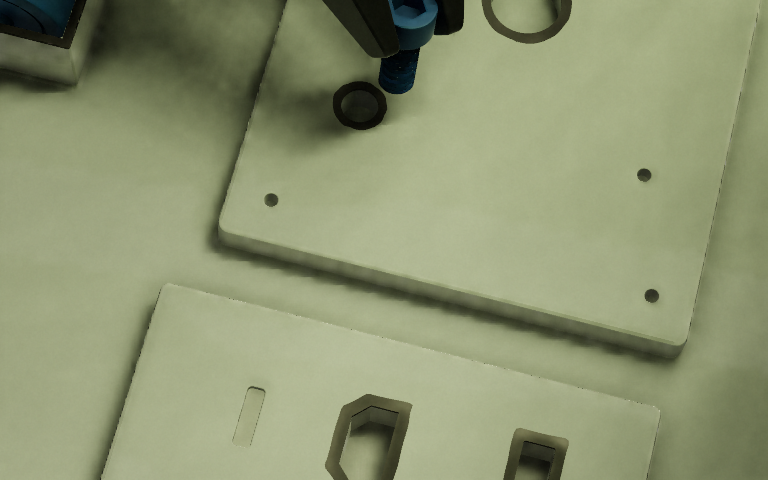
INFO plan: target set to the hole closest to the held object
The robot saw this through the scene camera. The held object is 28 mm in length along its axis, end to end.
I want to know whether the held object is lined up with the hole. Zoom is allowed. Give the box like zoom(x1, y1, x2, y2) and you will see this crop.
zoom(330, 0, 530, 200)
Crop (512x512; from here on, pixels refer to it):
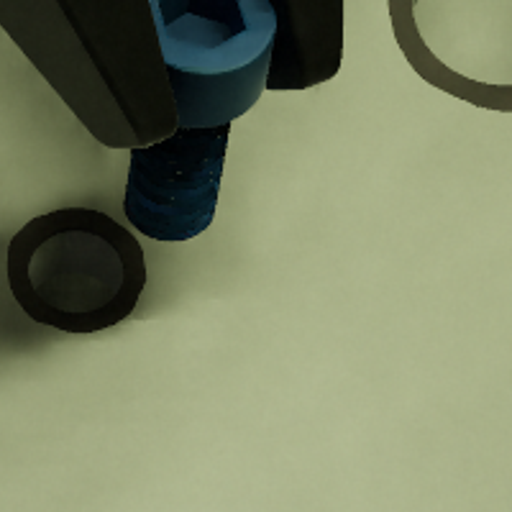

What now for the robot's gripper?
Swing the held object's back end 3° to the left and 10° nearer to the camera, pivoting on its leading end. Move the held object 8.0 mm to the left and 1.0 mm nearer to the camera. Then guide it straight in.
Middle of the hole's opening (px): [76, 269]
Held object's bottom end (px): [169, 208]
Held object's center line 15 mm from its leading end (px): [186, 107]
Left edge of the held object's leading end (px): [123, 203]
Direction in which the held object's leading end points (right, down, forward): [-0.10, 0.53, 0.84]
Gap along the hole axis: 12.3 mm
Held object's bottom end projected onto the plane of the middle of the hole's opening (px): [163, 266]
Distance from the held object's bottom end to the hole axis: 8.1 mm
